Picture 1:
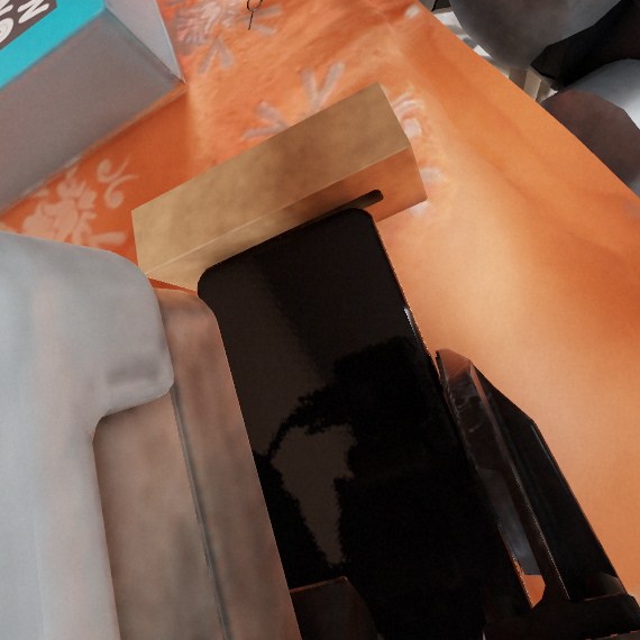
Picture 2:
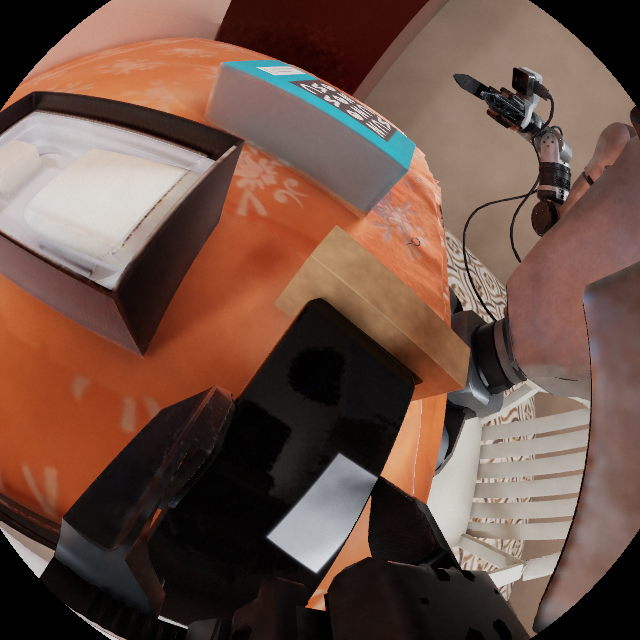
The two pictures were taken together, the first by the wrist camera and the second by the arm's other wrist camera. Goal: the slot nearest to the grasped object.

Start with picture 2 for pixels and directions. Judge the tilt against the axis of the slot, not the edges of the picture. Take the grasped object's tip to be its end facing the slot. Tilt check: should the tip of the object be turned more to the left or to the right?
left

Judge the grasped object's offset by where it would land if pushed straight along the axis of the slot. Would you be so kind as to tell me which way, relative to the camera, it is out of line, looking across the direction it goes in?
Toward the camera

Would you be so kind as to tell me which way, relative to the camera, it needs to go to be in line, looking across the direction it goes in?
Away from the camera

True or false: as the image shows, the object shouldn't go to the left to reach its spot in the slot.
True

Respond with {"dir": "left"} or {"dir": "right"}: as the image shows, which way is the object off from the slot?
{"dir": "left"}

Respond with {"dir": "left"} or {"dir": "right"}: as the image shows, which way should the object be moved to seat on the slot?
{"dir": "right"}

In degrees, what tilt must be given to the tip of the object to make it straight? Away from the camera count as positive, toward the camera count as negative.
+2°

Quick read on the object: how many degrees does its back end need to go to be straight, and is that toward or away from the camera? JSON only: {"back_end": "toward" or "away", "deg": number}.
{"back_end": "toward", "deg": 2}
